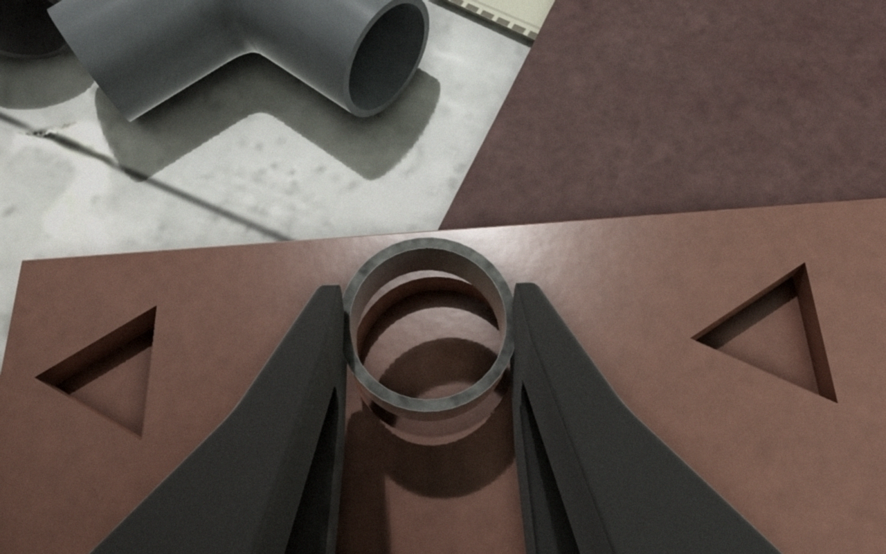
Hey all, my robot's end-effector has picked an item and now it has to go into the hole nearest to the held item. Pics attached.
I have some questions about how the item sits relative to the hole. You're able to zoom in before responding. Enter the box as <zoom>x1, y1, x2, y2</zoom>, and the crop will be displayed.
<zoom>290, 240, 560, 510</zoom>
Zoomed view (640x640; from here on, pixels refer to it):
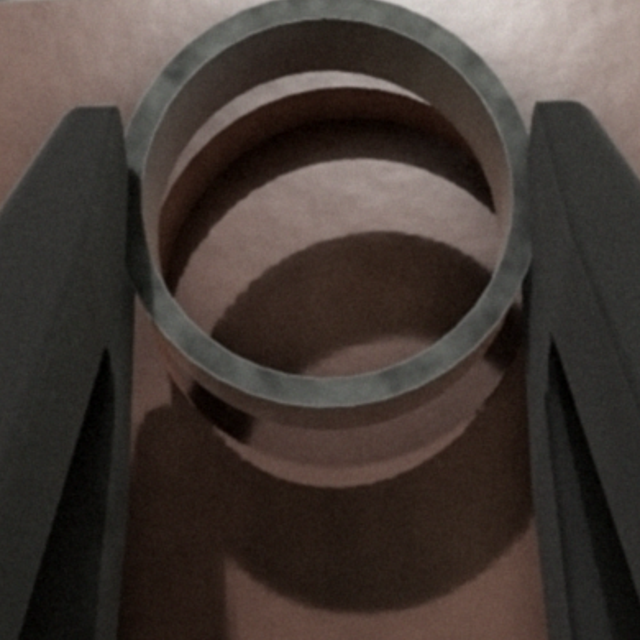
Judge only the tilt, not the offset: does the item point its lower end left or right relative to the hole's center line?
Left
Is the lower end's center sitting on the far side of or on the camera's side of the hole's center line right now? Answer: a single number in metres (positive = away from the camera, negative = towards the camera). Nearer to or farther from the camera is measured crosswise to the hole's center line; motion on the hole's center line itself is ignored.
+0.0001
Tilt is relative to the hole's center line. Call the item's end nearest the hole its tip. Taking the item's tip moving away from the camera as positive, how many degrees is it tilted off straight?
6°
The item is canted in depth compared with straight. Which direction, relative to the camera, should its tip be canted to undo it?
Toward the camera
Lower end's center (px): (328, 232)
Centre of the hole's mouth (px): (339, 269)
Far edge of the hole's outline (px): (276, 99)
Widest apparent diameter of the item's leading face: 391 px
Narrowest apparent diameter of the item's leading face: 379 px
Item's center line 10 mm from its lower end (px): (327, 196)
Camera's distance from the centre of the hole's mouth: 13.4 cm
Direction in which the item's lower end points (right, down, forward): [-0.01, 0.31, 0.95]
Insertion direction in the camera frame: [0.09, 0.37, 0.92]
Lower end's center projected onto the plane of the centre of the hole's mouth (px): (340, 266)
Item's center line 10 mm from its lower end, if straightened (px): (311, 186)
